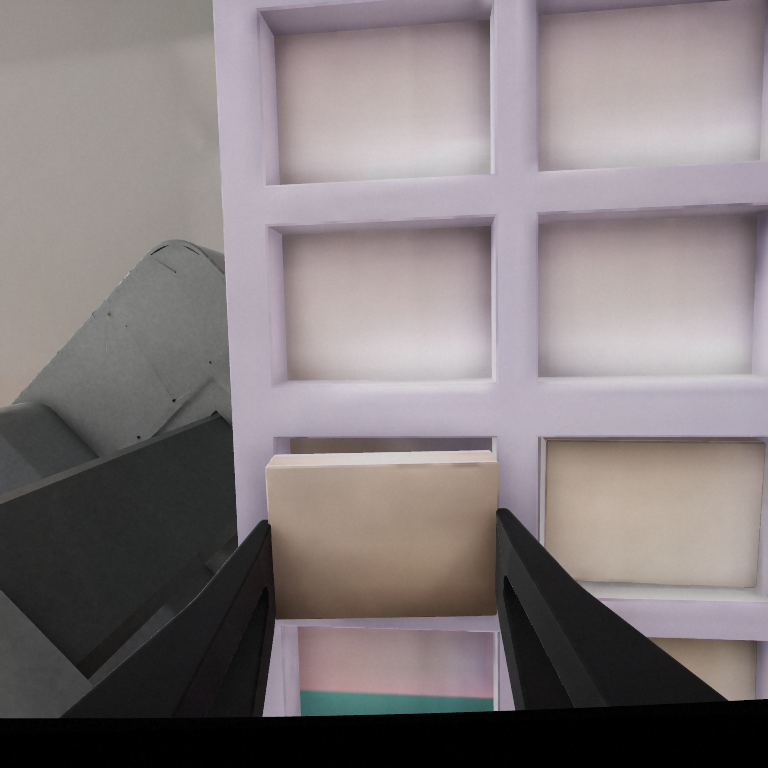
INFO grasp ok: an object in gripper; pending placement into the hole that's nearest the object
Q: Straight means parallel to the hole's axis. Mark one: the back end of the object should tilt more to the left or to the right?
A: left
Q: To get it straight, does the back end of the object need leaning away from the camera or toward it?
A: Toward the camera
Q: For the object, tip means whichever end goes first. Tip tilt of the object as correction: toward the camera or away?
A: As correction, the tip should be tilted 2° away from the camera.
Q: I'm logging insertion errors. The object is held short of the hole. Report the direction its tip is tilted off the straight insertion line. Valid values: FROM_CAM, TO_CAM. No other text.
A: TO_CAM
